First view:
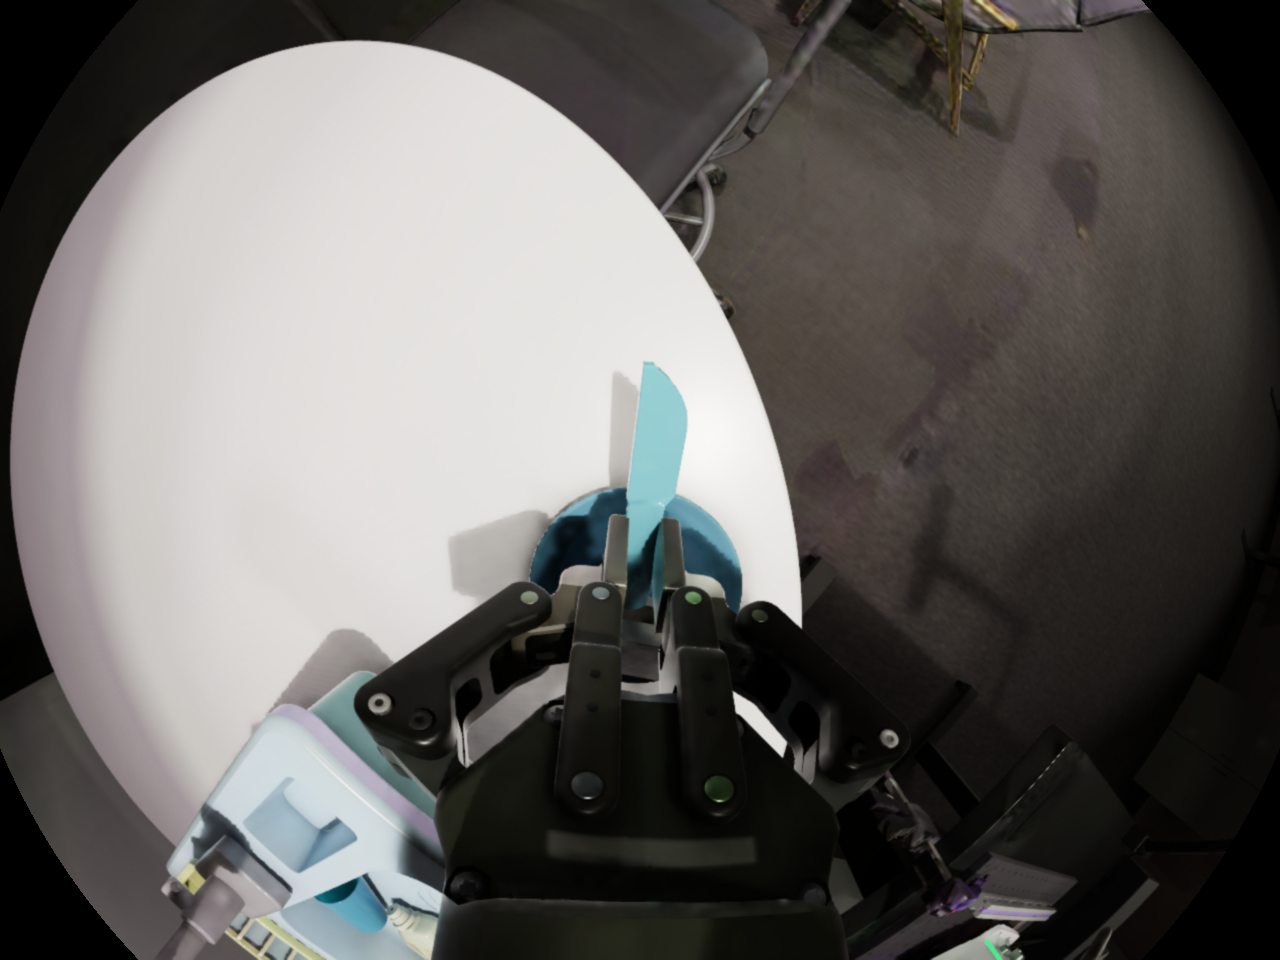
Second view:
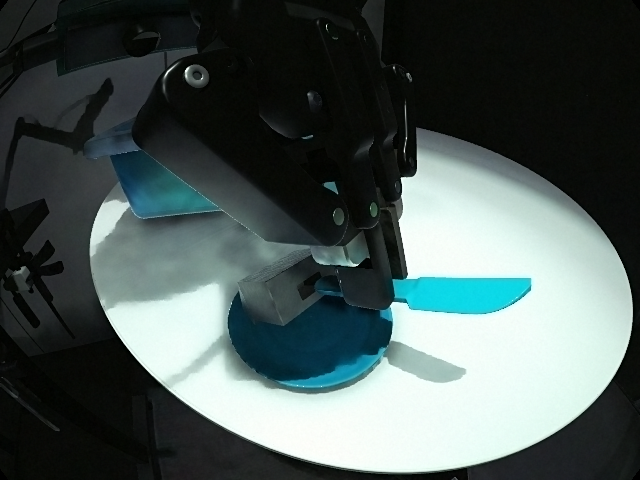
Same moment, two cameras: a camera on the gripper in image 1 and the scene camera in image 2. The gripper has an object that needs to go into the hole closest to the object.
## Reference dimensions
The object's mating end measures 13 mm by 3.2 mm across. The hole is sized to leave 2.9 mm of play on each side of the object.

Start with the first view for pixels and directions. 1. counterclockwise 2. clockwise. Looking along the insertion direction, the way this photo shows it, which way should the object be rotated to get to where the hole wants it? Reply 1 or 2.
2
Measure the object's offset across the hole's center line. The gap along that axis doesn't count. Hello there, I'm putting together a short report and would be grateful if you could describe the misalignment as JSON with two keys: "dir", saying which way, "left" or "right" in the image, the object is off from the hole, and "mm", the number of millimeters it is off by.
{"dir": "left", "mm": 2.2}
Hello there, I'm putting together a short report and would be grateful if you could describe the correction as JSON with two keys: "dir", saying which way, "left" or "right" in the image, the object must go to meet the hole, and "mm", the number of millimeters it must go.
{"dir": "right", "mm": 2.2}
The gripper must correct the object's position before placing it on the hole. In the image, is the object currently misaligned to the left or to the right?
To the left
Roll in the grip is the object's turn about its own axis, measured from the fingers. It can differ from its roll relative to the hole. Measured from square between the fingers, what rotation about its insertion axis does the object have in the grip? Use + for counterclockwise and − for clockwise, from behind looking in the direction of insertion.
4.5°
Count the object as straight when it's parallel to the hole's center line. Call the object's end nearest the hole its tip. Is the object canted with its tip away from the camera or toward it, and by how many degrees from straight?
Tip toward the camera, 5.6°
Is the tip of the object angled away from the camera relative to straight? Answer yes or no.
no
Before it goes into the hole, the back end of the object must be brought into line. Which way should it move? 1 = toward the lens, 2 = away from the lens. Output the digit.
1
